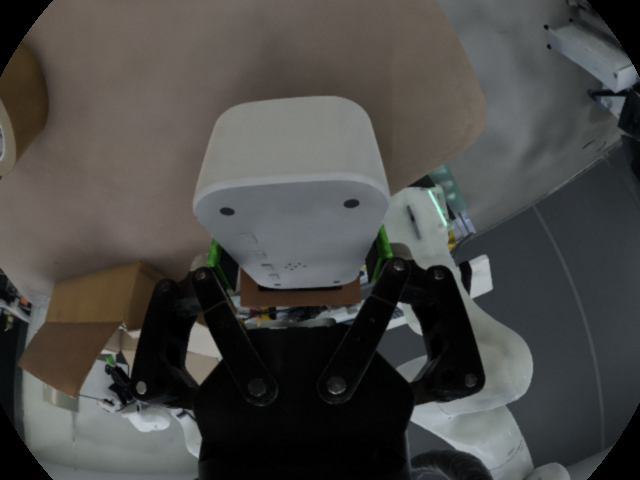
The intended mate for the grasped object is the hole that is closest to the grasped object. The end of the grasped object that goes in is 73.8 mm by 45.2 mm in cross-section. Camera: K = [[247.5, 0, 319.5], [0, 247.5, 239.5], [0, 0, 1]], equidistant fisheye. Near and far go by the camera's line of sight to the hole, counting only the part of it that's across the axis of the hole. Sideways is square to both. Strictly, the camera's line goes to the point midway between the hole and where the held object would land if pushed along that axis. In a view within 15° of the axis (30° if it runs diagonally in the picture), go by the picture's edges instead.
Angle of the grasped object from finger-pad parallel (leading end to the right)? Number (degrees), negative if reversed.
0

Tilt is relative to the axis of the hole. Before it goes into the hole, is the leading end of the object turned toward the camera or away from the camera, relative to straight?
away

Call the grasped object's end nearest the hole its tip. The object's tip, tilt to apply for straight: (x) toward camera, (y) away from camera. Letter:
x
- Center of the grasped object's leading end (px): (306, 261)
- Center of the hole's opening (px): (301, 264)
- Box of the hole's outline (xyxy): [258, 236, 342, 291]
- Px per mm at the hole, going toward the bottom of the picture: 1.1
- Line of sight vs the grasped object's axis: 20 degrees
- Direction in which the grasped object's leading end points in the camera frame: [0.01, 0.41, 0.91]

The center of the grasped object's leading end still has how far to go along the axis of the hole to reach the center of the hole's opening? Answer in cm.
Can't tell exactly at this size: probably 1.10 to 3.40 cm. A closer look would help.
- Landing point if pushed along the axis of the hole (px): (302, 264)
